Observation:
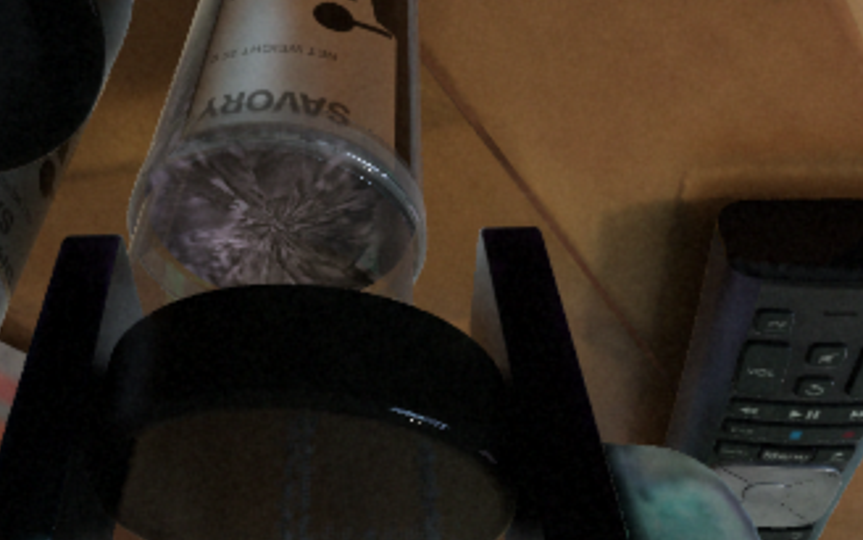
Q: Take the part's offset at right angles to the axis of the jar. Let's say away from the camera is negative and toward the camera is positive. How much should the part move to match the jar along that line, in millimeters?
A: -7.4 mm
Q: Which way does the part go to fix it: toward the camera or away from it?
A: Away from the camera, 7.4 mm.
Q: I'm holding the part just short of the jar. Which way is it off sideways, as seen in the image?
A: Right.
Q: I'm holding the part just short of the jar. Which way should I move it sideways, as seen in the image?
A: Left.
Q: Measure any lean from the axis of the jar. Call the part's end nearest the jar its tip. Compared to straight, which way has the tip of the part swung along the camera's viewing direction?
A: Toward the camera
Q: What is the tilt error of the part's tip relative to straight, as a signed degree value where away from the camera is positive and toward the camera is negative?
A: -4°
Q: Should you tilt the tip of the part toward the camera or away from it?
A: away
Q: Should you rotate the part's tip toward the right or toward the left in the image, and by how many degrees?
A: Toward the right, 2°
